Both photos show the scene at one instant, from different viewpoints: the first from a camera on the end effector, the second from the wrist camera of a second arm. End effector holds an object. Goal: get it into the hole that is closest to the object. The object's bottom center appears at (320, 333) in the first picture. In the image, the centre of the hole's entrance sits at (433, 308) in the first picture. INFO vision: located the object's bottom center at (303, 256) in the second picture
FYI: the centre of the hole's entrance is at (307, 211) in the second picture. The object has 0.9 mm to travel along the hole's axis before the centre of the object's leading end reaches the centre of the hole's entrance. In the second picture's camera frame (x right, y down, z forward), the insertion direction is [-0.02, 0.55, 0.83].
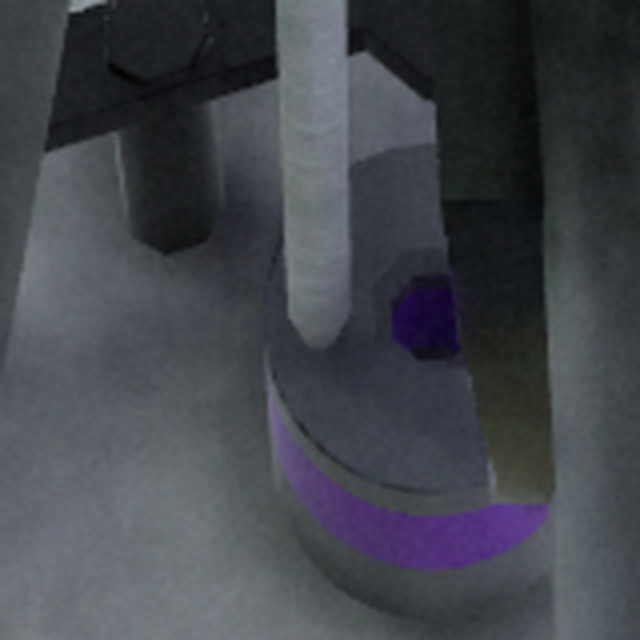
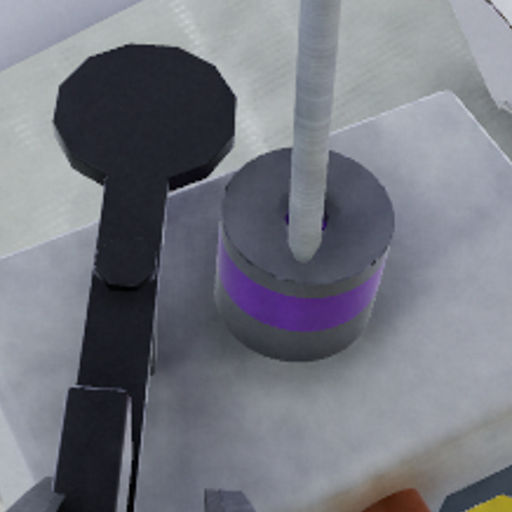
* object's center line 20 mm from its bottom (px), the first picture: (316, 191)
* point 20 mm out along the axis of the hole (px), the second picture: (322, 128)
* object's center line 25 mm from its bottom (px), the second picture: (310, 147)
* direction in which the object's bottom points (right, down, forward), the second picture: [0.04, 0.58, 0.81]
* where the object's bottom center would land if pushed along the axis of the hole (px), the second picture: (302, 259)
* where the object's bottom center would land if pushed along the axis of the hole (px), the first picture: (320, 338)
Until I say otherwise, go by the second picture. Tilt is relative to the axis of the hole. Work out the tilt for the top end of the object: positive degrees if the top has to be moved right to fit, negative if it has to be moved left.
+4°
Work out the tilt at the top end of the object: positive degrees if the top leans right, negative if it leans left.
-4°
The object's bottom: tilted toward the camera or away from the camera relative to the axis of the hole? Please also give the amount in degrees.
toward, 1 deg
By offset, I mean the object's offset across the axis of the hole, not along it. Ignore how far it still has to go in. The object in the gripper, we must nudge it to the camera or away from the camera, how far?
Away from the camera, 9.5 mm.
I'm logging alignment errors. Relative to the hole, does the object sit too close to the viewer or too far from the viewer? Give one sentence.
It sits too close to the viewer.
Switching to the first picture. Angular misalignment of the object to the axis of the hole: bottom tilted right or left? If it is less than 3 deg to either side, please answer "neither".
neither
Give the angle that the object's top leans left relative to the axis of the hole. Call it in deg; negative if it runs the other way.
0
